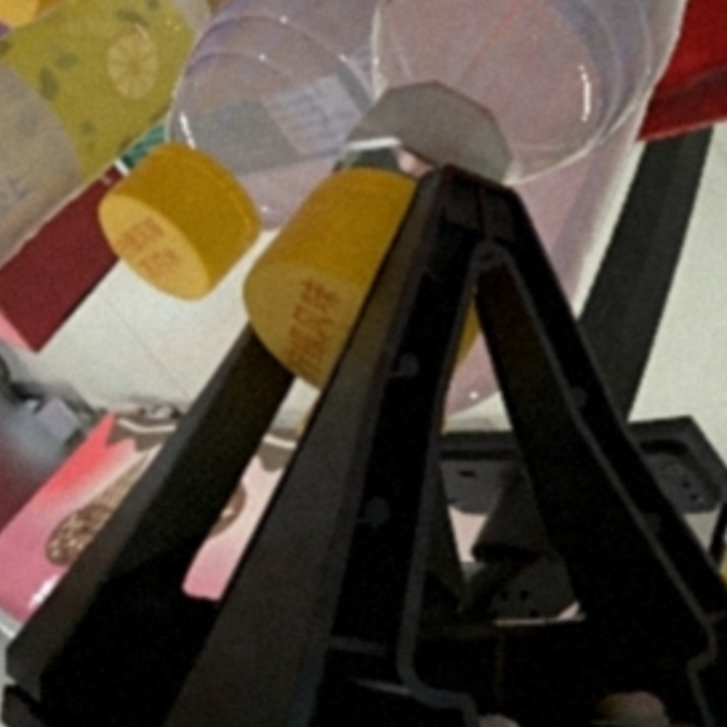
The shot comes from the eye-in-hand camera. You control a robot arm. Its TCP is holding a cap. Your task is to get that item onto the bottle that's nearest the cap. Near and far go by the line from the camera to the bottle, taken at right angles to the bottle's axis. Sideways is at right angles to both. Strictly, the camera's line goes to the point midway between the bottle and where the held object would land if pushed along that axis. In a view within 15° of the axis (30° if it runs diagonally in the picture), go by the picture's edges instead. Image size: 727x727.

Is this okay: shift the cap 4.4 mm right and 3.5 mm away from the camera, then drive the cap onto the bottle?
No. That move goes the wrong way. Move the cap 4.4 mm left and 3.5 mm away from the camera. Then slide it straight on.
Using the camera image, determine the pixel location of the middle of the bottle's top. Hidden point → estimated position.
[400, 202]
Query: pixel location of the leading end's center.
[400, 254]
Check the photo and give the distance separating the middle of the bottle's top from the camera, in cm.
13.5 cm
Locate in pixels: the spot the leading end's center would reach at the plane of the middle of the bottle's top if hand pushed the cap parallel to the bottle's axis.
[432, 205]
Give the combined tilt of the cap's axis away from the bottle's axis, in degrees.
1.2°
